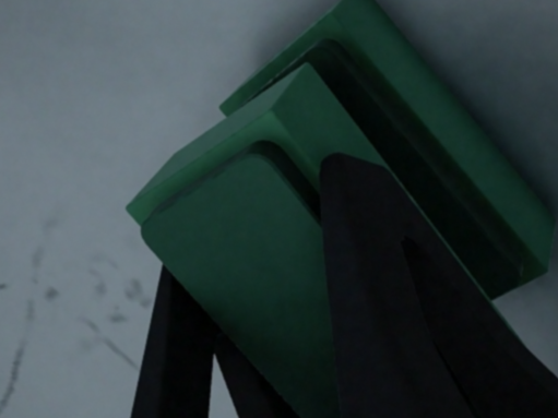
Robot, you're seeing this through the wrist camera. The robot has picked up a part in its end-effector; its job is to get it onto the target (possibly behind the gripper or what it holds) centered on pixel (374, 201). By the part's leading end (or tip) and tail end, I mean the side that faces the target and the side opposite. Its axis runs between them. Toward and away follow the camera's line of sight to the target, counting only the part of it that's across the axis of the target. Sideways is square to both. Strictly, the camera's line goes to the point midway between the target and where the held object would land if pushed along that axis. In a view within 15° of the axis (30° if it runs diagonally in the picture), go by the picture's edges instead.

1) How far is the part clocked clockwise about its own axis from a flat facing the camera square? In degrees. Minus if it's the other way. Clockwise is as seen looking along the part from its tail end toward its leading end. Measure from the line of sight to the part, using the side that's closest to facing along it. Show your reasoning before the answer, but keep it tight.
Across its leading end, its midline runs from (237, 109) to (453, 377)
Square to the camera, that would run from (185, 181) to (519, 322)
So it's rolled about 34° clockwise
=> 34
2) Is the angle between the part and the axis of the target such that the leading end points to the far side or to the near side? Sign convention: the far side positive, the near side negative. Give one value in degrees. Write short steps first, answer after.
If it were straight, the part would be seen about 38° from end-on
It's seen about 36° from end-on
Its tail end leans 38 - 36 = 2° to the near side, so its leading end points to the far side
=> 2
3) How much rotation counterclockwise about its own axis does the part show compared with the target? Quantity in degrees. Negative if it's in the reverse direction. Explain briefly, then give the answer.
Across its leading end, its midline runs from (237, 109) to (453, 377)
Matched to the target, that would run from (227, 117) to (464, 372)
So it's rolled about 4° clockwise
=> -4
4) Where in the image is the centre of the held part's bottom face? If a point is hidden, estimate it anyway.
(351, 251)
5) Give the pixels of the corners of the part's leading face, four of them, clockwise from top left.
(173, 154), (308, 60), (527, 347), (386, 405)
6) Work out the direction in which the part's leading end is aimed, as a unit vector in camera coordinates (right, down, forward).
[0.24, -0.48, 0.85]
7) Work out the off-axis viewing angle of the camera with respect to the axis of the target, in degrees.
34
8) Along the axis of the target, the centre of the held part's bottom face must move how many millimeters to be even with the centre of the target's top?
13.3 mm
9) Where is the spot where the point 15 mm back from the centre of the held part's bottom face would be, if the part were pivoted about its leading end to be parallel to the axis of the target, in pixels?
(325, 301)
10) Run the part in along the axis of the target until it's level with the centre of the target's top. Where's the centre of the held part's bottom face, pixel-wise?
(371, 213)
